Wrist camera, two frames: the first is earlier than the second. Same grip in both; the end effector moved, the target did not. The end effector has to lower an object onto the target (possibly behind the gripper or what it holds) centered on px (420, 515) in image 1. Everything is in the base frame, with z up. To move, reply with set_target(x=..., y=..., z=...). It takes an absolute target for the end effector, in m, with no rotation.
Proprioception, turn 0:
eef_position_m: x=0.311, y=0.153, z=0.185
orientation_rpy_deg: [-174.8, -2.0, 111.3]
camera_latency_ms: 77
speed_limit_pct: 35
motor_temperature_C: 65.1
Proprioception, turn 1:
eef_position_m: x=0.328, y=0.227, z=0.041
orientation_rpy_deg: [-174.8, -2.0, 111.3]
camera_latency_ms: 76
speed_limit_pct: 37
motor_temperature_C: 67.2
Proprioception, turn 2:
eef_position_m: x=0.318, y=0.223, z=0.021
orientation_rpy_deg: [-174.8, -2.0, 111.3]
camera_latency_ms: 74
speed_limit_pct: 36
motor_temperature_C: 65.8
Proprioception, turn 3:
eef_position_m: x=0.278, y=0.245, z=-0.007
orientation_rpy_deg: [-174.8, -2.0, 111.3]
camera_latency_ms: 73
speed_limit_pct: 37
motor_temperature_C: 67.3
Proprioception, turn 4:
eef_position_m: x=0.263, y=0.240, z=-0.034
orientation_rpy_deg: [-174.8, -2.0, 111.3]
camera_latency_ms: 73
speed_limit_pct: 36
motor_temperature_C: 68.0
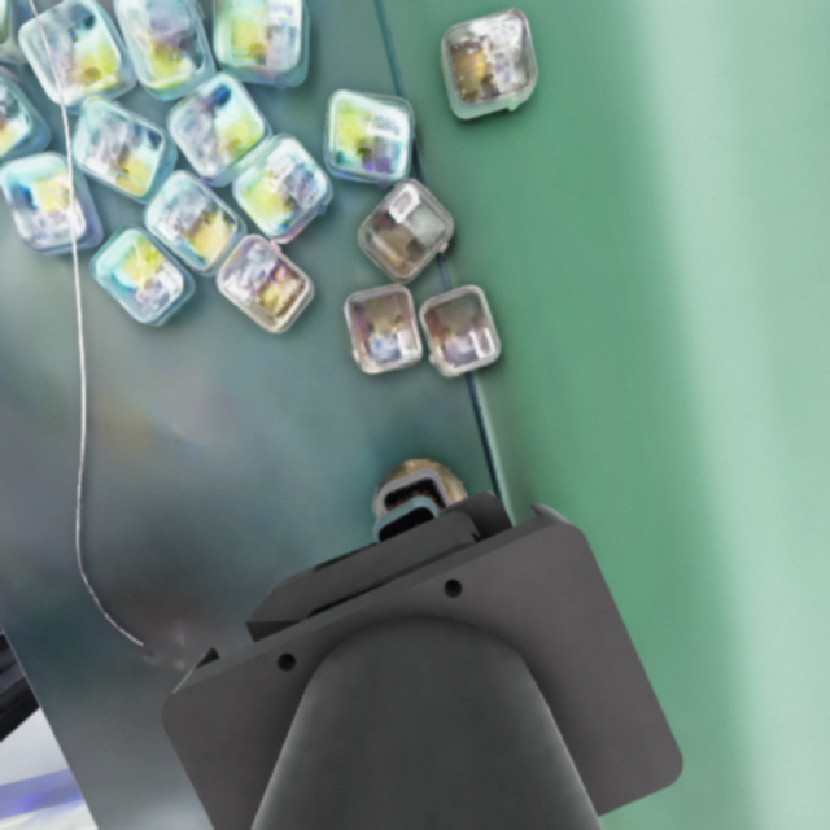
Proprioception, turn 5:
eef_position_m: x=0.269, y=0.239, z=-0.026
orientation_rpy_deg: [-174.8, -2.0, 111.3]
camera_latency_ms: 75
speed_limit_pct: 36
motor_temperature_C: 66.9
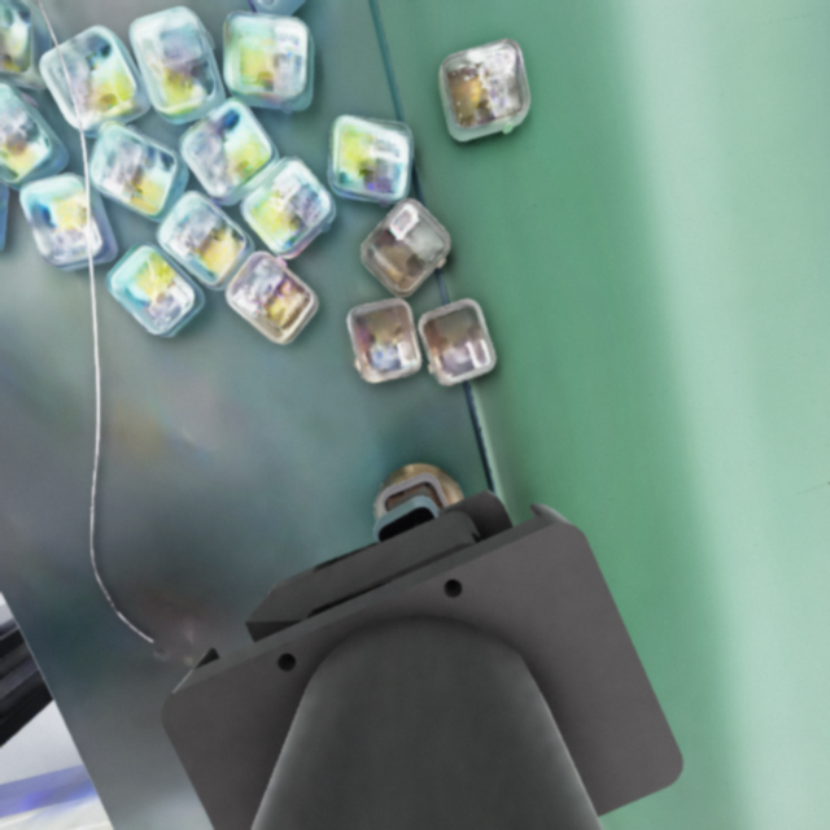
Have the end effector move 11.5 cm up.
set_target(x=0.269, y=0.239, z=0.089)
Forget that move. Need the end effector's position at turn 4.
x=0.263, y=0.240, z=-0.034
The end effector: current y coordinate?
0.239 m
